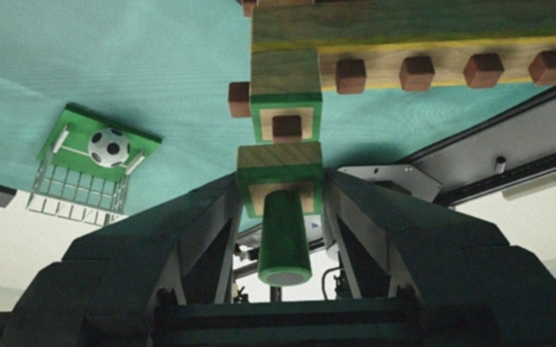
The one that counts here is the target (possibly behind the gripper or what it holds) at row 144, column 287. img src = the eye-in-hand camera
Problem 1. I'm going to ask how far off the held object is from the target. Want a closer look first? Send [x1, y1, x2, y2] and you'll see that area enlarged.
[160, 90, 360, 290]
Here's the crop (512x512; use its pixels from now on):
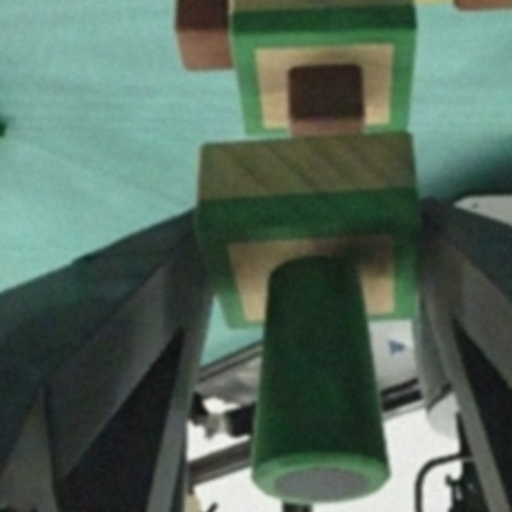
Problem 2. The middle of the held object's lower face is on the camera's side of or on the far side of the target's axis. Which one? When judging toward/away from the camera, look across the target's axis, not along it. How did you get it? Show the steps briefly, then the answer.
Leading end at (312, 193), target at (327, 140)
Gap along the axis ≈ 16.1 mm
Pushed straight on, it lands at (309, 109)
Its miss has a component of 31.4 px towards the camera
Scale that way ≈ 3.38 px/mm
Offset = 31.4 / 3.38 = 9.3 mm
Final answer: camera's side
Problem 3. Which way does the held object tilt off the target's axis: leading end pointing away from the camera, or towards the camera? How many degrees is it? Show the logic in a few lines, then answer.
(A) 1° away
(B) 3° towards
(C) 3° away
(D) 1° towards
Leading end at (312, 193)
30 mm back along its center line: (317, 367)
If it were straight, that would be at (317, 372)
The difference has a component of 4.5 px towards the camera
At about 2.58 px/mm, that's 4.5 / 2.58 = 1.7 mm
Its rear end leans asin(1.7 / 30) = 3° that way, so its leading end points away from the camera
Final answer: C
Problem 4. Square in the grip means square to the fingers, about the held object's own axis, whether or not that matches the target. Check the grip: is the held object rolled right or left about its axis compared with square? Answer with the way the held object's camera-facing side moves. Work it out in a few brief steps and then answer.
Across its leading end, its midline runs from (213, 199) to (412, 186)
Square in the fingers, that would run from (212, 197) to (411, 188)
So it's rolled about 2° left
Final answer: left
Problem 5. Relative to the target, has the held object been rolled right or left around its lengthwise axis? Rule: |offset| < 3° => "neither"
neither
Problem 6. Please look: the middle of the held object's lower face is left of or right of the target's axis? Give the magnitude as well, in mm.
left, 2.8 mm
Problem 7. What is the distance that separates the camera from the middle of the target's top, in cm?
18.1 cm
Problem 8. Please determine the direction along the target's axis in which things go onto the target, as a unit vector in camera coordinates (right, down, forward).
[-0.02, -0.87, 0.50]
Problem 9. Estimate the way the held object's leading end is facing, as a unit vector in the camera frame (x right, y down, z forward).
[-0.02, -0.84, 0.55]
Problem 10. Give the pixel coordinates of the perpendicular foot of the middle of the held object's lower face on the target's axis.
(330, 221)
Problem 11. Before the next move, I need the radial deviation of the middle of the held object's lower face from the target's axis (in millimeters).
9.7 mm
